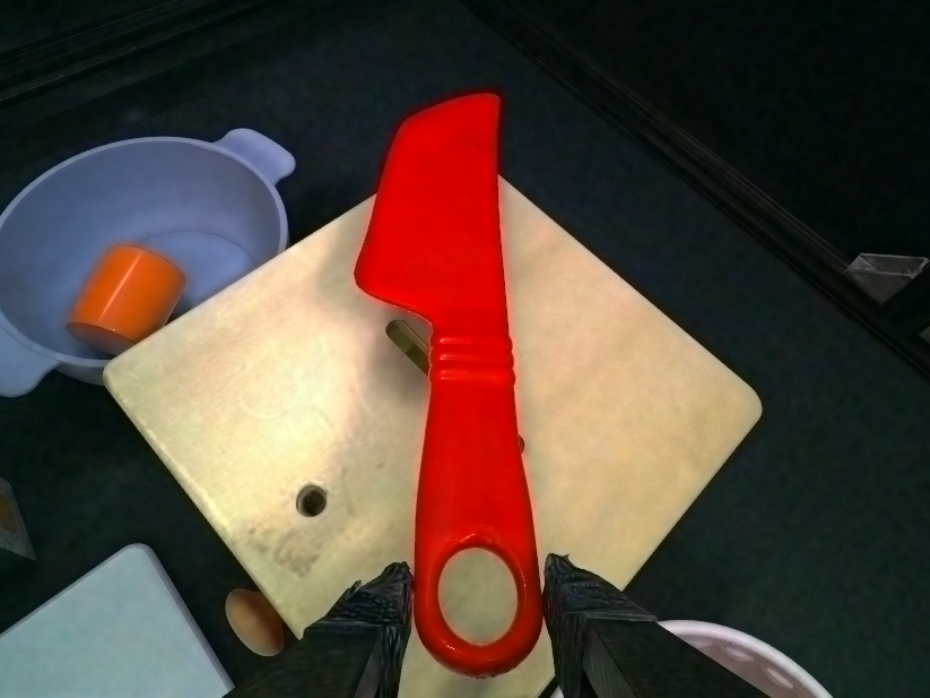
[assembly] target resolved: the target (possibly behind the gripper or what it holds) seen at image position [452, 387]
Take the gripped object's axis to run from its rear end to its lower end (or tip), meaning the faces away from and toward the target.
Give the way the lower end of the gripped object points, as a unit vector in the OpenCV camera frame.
[-0.13, 0.71, 0.70]
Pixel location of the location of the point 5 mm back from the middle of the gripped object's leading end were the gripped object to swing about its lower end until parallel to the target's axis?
(474, 274)
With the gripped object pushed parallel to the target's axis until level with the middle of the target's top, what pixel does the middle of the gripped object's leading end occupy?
(462, 334)
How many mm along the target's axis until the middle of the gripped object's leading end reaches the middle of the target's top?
31.5 mm
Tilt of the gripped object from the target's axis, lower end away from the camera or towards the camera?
Towards
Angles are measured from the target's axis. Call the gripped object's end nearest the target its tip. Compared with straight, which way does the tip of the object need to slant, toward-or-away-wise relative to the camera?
Away from the camera
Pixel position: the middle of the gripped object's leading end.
(472, 283)
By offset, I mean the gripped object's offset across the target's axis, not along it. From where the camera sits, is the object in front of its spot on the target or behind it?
behind
